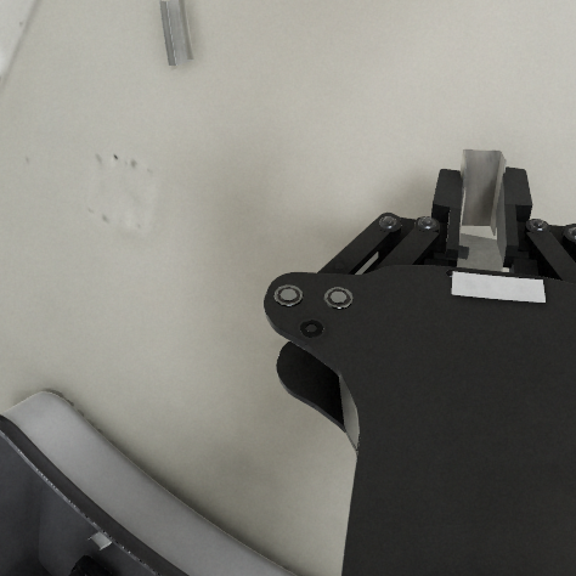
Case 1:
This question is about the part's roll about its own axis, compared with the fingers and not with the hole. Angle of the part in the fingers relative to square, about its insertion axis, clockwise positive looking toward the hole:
-11°
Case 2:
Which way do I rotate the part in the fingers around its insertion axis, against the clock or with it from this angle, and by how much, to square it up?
With the clock, 11°
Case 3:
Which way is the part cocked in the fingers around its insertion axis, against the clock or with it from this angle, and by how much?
Against the clock, 11°
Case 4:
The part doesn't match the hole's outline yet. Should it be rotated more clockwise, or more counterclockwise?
It should be rotated more clockwise.
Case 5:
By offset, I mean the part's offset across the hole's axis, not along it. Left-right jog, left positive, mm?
7.4 mm
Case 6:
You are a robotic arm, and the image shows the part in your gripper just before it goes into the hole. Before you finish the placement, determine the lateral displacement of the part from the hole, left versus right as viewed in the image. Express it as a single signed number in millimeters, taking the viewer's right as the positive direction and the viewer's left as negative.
+7.4 mm
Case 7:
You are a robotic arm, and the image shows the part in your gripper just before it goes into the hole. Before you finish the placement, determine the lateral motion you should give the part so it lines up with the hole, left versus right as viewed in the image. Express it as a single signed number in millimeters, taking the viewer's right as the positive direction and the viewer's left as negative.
-7.4 mm
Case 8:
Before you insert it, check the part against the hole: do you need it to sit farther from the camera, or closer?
Farther
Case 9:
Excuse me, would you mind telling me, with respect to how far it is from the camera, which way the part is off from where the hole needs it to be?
Too near the camera
